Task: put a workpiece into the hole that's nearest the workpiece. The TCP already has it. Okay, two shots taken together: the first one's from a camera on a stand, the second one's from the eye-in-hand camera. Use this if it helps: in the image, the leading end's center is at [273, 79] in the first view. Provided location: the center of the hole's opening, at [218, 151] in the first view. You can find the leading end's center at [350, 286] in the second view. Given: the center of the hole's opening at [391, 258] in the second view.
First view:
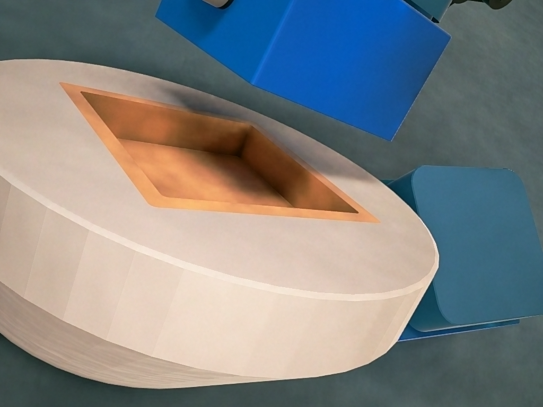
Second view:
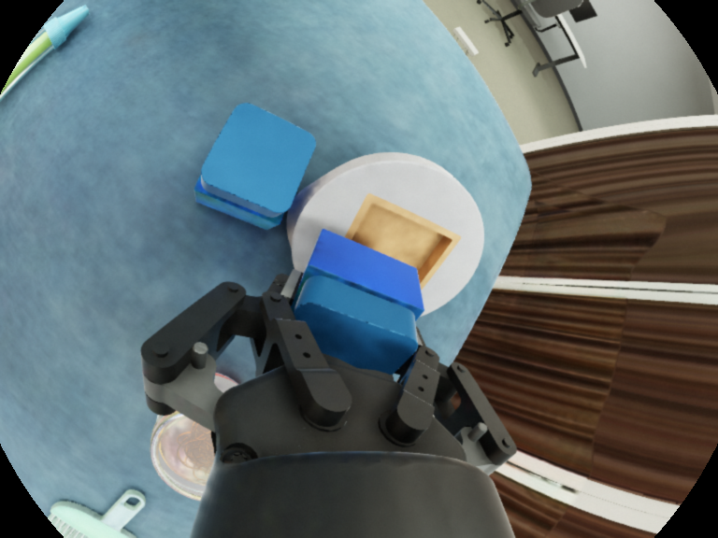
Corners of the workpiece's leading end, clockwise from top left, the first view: [153, 15], [286, 75], [392, 142], [251, 85]
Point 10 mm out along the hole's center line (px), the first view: [229, 119]
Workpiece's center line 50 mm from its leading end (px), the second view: [342, 347]
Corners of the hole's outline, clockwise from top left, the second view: [371, 202], [452, 239], [406, 301], [331, 276]
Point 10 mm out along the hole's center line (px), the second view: [393, 267]
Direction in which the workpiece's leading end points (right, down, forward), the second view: [0.06, -0.57, 0.82]
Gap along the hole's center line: 20.7 mm
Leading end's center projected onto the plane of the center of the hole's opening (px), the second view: [350, 266]
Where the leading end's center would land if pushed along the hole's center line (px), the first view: [250, 136]

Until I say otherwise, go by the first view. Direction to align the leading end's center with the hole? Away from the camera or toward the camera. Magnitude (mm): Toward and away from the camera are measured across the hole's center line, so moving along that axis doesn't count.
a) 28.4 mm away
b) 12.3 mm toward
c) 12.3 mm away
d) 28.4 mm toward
d

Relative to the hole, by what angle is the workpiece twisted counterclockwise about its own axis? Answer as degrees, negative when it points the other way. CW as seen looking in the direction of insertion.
+1

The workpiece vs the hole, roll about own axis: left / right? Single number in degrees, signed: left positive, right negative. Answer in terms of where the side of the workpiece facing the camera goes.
-1

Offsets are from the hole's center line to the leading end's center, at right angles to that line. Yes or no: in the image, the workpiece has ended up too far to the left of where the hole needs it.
No

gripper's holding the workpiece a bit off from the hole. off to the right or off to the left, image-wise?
to the right

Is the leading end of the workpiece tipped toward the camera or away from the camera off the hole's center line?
Toward

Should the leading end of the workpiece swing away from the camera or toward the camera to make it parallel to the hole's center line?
Away
